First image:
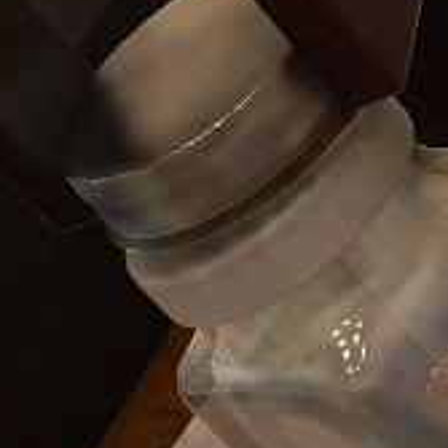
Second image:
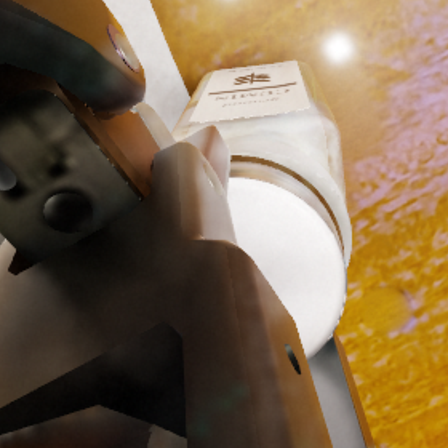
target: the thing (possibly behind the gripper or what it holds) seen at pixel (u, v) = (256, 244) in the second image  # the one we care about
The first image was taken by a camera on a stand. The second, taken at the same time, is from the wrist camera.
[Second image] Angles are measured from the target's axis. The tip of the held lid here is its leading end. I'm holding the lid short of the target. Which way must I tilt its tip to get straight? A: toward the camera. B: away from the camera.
A
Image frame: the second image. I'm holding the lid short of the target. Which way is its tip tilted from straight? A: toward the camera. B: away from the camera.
B
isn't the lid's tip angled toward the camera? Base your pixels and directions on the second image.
no
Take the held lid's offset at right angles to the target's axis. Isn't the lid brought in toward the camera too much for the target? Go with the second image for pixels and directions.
No
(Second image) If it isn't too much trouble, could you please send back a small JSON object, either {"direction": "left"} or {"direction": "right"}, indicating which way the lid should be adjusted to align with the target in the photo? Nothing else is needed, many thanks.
{"direction": "right"}
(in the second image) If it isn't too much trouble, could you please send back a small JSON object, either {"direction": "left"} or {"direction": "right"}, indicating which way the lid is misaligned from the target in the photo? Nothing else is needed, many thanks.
{"direction": "left"}
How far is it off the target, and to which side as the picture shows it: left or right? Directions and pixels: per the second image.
3.8 mm to the left
